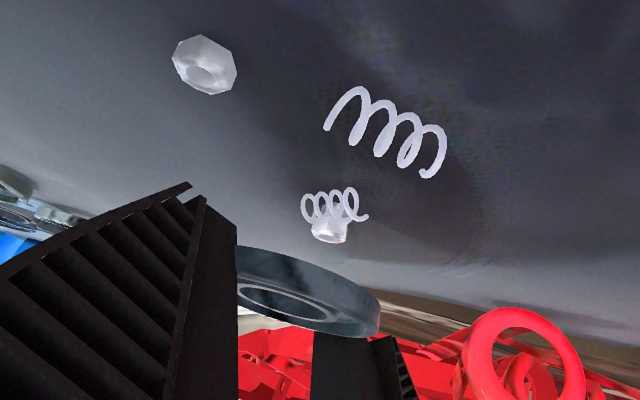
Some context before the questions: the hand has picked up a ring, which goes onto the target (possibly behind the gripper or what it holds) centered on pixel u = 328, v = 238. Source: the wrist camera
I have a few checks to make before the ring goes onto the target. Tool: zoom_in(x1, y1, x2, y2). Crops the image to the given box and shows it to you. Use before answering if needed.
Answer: zoom_in(160, 140, 420, 400)
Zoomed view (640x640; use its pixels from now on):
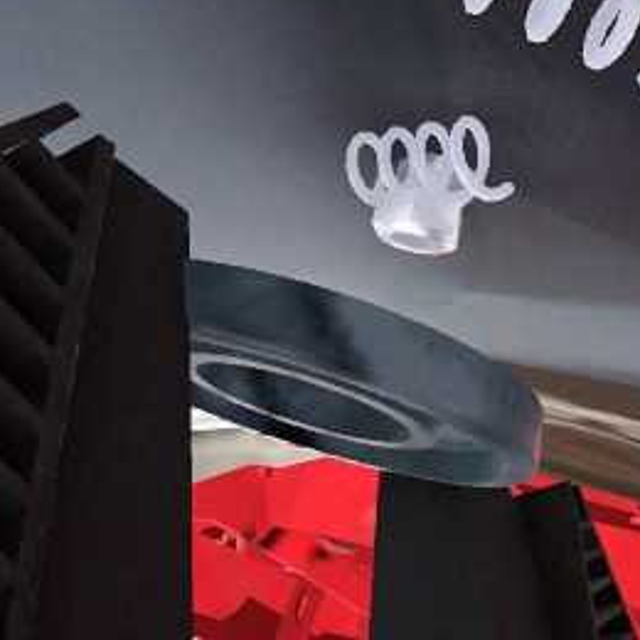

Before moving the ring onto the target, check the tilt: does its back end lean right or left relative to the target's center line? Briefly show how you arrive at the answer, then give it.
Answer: Leading end at (318, 357)
10 mm back along its center line: (287, 454)
If it were straight, that would be at (293, 457)
The difference has a component of 6.1 px left
At about 10.1 px/mm, that's 6.1 / 10.1 = 0.6 mm
Its back end leans asin(0.6 / 10) = 3° that way, so its leading end points right
Final answer: left

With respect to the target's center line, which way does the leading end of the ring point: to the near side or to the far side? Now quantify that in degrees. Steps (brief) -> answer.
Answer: If it were straight, the ring would be seen about 82° from end-on
It's seen about 77° from end-on
Its back end leans 82 - 77 = 5° to the near side, so its leading end points to the far side
Final answer: 5° to the far side

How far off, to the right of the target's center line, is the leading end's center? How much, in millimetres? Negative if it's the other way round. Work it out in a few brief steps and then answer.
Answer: Leading end at (318, 357), target at (415, 241)
Gap along the axis ≈ 14.7 mm
Pushed straight on, it lands at (351, 225)
Its miss has a component of 65.3 px left
Scale that way ≈ 9.06 px/mm
Offset = 65.3 / 9.06 = 7.2 mm
Final answer: -7.2

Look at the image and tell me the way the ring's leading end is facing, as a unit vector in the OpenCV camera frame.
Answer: [0.27, -0.85, 0.46]

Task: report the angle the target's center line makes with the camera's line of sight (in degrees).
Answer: 73

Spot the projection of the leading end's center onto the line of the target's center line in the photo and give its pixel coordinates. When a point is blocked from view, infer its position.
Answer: (385, 374)
